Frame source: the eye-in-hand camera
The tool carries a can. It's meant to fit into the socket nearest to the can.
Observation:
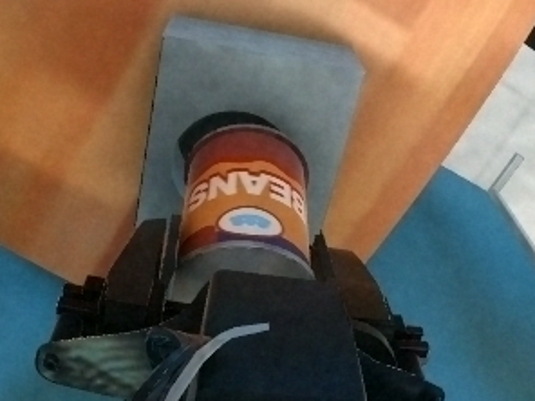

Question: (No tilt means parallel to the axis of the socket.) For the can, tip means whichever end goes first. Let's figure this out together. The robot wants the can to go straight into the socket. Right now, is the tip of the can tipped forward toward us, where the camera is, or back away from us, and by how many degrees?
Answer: Forward toward us, 11.6 degrees.

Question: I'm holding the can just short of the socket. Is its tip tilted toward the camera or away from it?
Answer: Toward the camera.

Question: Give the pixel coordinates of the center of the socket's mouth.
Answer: (232, 168)

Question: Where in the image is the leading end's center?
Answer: (246, 175)

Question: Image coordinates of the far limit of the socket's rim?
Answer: (231, 220)

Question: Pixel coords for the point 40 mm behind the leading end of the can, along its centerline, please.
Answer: (243, 255)

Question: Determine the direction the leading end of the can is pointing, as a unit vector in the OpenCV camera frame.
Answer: [0.09, -0.50, 0.86]

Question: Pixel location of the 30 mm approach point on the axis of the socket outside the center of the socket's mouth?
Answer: (230, 209)

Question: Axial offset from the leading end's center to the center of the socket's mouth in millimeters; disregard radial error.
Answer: 4.9 mm

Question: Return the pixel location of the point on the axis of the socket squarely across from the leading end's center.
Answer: (232, 174)

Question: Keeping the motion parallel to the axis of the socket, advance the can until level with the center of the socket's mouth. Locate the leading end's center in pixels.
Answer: (246, 168)

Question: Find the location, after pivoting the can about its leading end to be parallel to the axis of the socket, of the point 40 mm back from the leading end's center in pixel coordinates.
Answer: (245, 235)
